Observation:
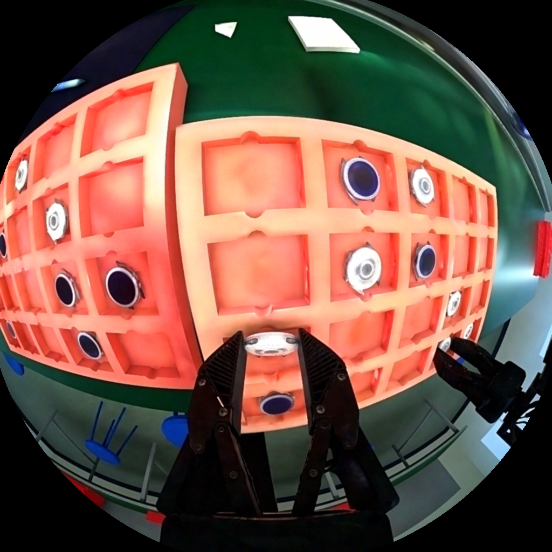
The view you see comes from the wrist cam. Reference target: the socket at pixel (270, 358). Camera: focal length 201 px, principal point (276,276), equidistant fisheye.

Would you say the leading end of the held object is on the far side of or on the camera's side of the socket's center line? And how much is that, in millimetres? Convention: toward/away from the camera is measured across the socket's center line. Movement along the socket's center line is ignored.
33.5 mm to the camera's side
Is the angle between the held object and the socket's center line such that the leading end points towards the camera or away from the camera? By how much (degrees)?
38° towards
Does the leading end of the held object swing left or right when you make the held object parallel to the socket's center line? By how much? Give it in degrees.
11° left
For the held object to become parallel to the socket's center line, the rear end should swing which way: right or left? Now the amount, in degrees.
11° right
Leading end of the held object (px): (271,339)
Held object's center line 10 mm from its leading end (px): (271,351)
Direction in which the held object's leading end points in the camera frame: [-0.04, -0.80, 0.59]
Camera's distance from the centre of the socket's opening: 19.3 cm
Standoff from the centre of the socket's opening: 18.0 mm
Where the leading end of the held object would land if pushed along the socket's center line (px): (268,328)
